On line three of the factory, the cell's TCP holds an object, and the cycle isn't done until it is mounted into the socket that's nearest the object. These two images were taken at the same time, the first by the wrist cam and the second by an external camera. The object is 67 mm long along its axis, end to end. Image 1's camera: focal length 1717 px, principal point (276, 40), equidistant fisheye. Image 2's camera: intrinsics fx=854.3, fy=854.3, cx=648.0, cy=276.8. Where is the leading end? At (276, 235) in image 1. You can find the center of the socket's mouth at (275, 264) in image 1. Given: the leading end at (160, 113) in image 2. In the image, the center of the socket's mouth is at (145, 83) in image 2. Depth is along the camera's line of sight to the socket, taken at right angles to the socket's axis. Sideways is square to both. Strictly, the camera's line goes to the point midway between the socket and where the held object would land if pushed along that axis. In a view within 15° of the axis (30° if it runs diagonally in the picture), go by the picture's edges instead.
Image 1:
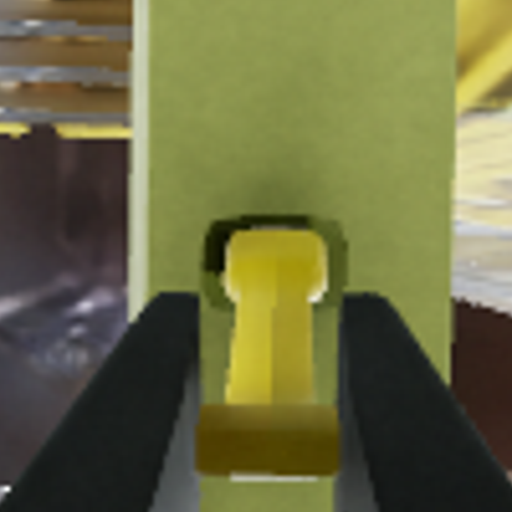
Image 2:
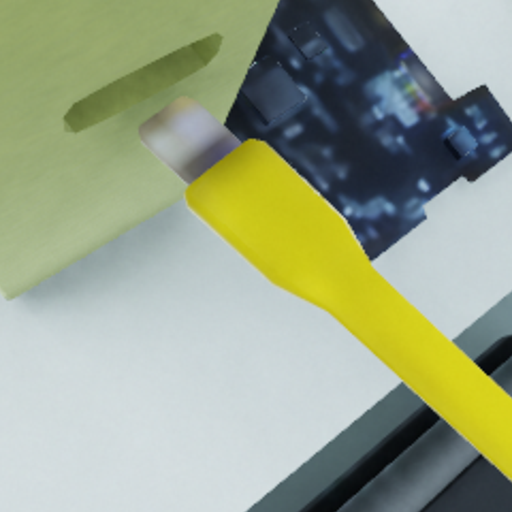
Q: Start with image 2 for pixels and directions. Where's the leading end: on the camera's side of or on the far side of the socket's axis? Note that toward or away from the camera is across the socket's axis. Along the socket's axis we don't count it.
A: Far side
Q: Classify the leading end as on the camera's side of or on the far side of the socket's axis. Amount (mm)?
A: 3.4 mm to the far side
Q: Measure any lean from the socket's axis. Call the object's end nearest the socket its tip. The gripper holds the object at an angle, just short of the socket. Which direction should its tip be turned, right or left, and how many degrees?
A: Right, 8 degrees
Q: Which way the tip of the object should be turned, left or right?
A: It should be turned to the right.
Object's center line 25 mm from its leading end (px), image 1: (274, 296)
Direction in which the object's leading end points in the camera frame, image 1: [0.01, -0.11, 0.99]
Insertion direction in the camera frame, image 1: [-0.12, -0.01, 0.99]
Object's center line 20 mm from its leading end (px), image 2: (320, 261)
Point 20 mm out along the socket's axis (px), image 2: (288, 259)
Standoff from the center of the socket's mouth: 2.1 mm
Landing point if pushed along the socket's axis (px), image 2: (145, 94)
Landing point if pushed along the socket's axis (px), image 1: (274, 232)
